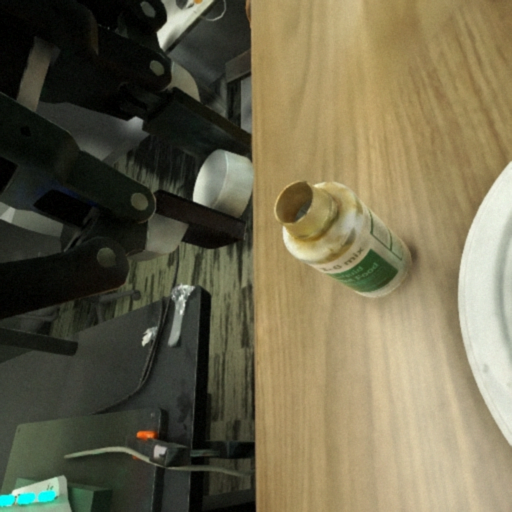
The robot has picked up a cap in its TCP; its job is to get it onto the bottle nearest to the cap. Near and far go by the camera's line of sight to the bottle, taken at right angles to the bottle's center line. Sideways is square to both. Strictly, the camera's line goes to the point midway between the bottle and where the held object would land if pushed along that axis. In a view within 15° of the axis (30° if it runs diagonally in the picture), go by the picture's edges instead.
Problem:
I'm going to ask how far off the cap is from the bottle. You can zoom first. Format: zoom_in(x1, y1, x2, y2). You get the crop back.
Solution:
zoom_in(190, 130, 360, 300)
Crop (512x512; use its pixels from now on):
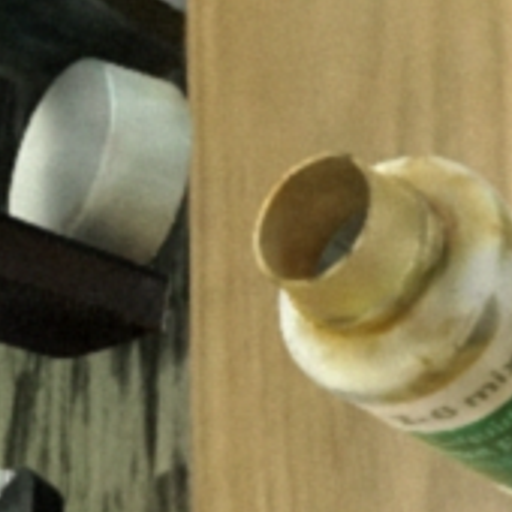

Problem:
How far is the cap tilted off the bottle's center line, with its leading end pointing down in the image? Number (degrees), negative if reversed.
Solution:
-13

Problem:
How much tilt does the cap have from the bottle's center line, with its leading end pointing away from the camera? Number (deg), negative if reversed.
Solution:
-9

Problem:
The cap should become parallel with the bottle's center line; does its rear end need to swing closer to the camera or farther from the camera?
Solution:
Closer
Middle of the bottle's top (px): (311, 217)
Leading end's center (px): (134, 187)
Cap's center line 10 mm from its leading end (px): (66, 163)
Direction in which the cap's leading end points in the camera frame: [0.82, 0.21, 0.53]
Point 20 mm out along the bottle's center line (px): (227, 155)
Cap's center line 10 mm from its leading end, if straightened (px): (78, 151)
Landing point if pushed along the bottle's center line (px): (280, 281)
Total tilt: 15 deg
